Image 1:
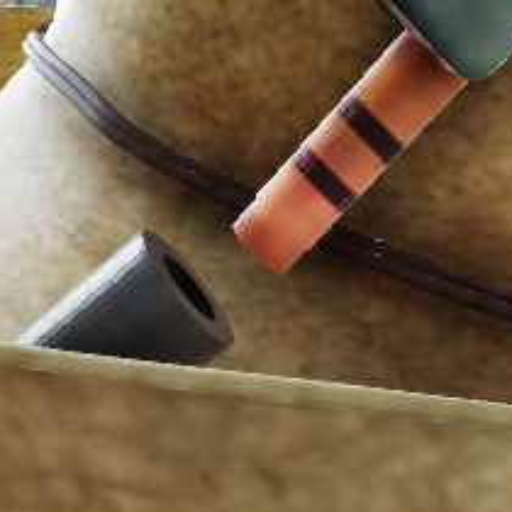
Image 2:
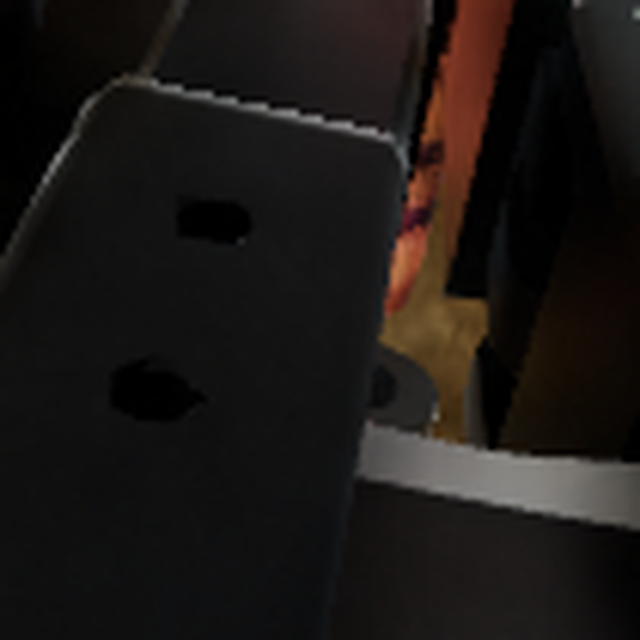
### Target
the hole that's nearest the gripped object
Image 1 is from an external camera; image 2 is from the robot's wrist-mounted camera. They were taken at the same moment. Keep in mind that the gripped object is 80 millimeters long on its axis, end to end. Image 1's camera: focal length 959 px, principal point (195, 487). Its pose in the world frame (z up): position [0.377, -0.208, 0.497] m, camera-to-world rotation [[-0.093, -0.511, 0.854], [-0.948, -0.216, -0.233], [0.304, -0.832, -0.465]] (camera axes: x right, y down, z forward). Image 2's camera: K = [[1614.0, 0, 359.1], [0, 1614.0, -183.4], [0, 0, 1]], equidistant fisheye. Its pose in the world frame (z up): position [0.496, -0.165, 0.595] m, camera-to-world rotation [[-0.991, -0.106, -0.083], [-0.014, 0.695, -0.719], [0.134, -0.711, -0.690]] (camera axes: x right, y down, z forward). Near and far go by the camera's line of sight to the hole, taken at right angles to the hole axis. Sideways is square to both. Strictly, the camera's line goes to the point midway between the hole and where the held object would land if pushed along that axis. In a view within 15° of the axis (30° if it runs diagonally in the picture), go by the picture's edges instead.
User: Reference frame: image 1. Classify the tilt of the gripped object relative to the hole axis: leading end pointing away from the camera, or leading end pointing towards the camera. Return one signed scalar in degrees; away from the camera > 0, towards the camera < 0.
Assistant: +2
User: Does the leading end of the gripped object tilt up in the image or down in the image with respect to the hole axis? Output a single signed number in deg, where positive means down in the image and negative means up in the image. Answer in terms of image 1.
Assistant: +8
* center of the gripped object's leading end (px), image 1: (256, 251)
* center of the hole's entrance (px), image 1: (189, 287)
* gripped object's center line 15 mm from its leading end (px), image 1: (354, 144)
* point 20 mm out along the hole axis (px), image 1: (334, 169)
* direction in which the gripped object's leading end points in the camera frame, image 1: [-0.66, 0.65, 0.38]
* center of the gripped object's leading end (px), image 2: (367, 293)
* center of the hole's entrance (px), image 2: (349, 380)
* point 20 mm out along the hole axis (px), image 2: (393, 180)
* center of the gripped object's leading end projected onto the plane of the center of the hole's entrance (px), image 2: (350, 371)
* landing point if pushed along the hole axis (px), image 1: (198, 298)
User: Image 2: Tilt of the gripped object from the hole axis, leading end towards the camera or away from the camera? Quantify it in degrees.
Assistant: 8 degrees away
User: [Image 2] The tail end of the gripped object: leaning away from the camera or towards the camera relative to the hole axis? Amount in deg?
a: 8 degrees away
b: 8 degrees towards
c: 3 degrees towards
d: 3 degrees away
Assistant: b
